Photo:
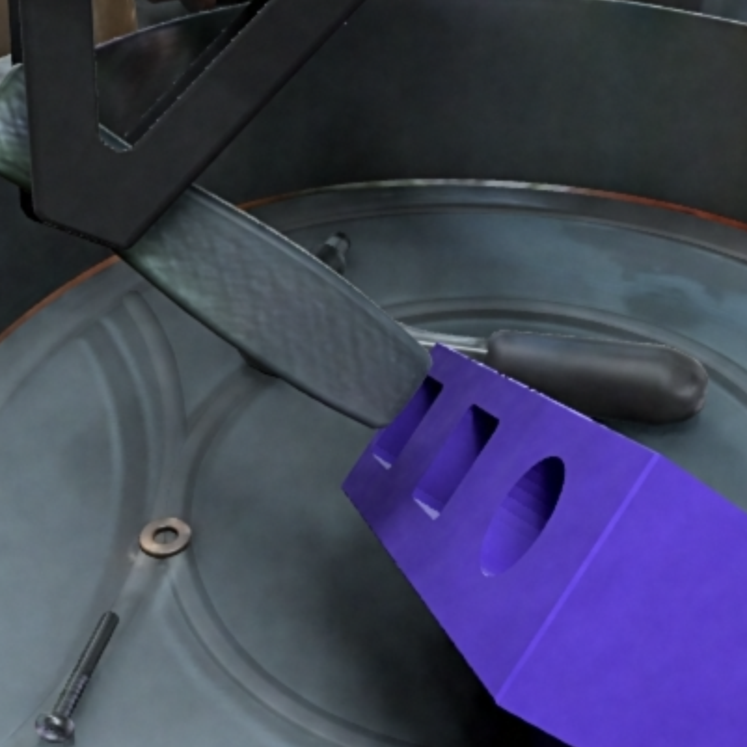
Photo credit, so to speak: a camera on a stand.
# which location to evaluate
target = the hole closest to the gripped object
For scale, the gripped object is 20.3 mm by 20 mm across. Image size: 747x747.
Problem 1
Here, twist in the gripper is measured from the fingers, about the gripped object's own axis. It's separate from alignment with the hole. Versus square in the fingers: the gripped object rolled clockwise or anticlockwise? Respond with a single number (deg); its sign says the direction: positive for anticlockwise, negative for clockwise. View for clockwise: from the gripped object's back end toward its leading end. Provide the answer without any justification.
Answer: -3
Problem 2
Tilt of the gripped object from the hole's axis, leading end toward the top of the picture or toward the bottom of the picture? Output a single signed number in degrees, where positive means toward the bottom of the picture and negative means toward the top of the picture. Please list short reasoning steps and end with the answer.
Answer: Leading end at (407, 392)
30 mm back along its center line: (267, 296)
If it were straight, that would be at (265, 300)
The difference has a component of 4.8 px toward the top of the picture
At about 5.78 px/mm, that's 4.8 / 5.78 = 0.8 mm
Its back end leans asin(0.8 / 30) = 2° that way, so its leading end points toward the bottom of the picture
Final answer: 2
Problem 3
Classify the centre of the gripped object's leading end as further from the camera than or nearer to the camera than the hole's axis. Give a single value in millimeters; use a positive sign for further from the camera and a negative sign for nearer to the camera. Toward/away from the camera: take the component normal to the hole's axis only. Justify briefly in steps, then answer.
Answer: Leading end at (407, 392), hole at (454, 459)
Gap along the axis ≈ 13.1 mm
Pushed straight in, it lands at (465, 430)
Its miss has a component of 6.3 px further from the camera
Scale that way ≈ 1.6 px/mm
Offset = 6.3 / 1.6 = 3.9 mm
Final answer: 3.9
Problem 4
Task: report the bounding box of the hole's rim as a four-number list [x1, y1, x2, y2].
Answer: [410, 402, 501, 521]
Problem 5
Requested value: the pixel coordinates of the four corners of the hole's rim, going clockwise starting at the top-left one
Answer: (472, 402), (501, 421), (435, 521), (410, 495)
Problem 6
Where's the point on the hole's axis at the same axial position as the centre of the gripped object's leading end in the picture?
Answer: (395, 421)
